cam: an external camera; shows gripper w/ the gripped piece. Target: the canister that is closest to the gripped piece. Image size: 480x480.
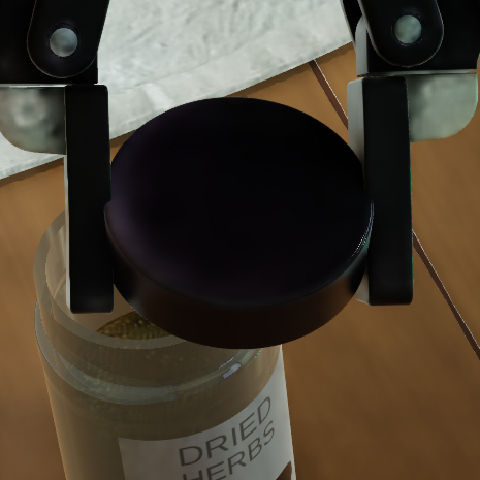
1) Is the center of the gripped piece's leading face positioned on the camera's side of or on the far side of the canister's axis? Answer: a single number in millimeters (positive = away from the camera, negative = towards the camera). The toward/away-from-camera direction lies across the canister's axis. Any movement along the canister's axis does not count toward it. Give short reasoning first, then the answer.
Lower end at (234, 242), canister at (146, 260)
Gap along the axis ≈ 5.3 mm
Pushed straight on, it lands at (236, 262)
Its miss has a component of 14.4 px towards the camera
Scale that way ≈ 4.47 px/mm
Offset = 14.4 / 4.47 = 3.2 mm
So: -3.2
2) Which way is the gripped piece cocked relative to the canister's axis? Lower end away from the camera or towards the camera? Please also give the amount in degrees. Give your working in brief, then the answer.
Lower end at (234, 242)
10 mm back along its center line: (237, 204)
If it were straight, that would be at (229, 201)
The difference has a component of 3.7 px towards the camera
At about 4.52 px/mm, that's 3.7 / 4.52 = 0.8 mm
Its tail end leans asin(0.8 / 10) = 5° that way, so its lower end points away from the camera
So: 5 degrees away
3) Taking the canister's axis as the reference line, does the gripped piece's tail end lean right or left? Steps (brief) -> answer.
Lower end at (234, 242)
10 mm back along its center line: (237, 204)
If it were straight, that would be at (229, 201)
The difference has a component of 7.5 px right
At about 6.14 px/mm, that's 7.5 / 6.14 = 1.2 mm
Its tail end leans asin(1.2 / 10) = 7° that way, so its lower end points left
So: Right
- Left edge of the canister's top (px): (32, 276)
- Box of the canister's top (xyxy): [35, 177, 258, 348]
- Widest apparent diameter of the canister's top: 228 px
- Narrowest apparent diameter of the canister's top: 168 px
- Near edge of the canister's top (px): (157, 348)
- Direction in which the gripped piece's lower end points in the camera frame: [0.02, 0.63, 0.77]
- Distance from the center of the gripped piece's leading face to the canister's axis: 15.3 mm
